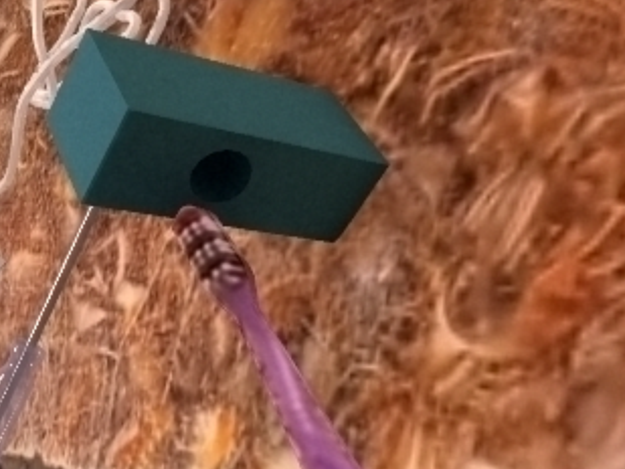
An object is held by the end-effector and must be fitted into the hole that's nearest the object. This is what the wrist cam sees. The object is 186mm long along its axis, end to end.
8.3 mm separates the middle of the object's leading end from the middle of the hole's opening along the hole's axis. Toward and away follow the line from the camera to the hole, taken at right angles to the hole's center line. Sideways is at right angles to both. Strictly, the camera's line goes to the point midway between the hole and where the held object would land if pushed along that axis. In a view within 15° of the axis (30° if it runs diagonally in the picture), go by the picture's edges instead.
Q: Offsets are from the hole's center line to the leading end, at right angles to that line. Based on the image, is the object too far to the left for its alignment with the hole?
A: Yes

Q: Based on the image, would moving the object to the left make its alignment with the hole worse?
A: Yes

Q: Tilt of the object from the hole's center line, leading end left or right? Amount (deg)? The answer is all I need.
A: Left, 1 degree

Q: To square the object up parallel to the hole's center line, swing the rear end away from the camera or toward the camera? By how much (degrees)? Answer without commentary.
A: 0 degrees
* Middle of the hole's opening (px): [220, 177]
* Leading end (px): [189, 214]
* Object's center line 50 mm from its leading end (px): [266, 352]
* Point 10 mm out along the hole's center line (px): [234, 200]
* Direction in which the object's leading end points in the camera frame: [-0.33, -0.61, 0.72]
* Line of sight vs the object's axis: 46 degrees
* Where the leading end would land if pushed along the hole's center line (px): [179, 194]
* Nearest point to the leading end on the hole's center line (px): [231, 196]
